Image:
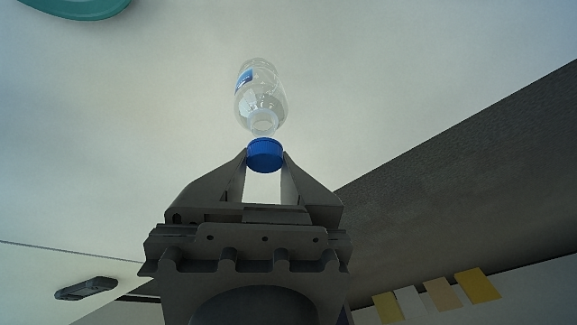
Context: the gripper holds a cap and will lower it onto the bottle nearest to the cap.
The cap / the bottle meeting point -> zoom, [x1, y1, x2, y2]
[220, 110, 320, 210]
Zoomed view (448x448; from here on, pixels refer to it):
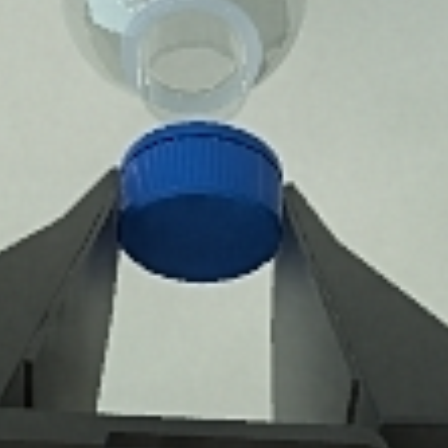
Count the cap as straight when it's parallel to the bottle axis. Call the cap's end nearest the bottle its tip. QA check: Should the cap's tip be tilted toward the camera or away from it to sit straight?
The tip should be tilted 10° away from the camera.
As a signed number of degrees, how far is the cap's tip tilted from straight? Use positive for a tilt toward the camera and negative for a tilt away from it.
+10°
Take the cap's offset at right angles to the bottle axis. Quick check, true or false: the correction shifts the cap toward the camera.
False
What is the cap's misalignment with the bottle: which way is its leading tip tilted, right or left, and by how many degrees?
Right, 5 degrees
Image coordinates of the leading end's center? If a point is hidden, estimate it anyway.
(202, 175)
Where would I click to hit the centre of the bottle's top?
(195, 87)
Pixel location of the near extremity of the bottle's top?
(190, 39)
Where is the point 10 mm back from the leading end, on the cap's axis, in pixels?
(201, 218)
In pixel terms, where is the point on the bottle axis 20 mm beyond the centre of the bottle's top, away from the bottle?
(200, 144)
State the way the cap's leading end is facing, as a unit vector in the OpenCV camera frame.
[-0.05, -0.82, 0.58]
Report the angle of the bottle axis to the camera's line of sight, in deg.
34
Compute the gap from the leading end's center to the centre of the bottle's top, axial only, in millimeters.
32.2
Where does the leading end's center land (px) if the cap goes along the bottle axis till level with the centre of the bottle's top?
(193, 79)
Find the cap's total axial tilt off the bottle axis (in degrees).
12
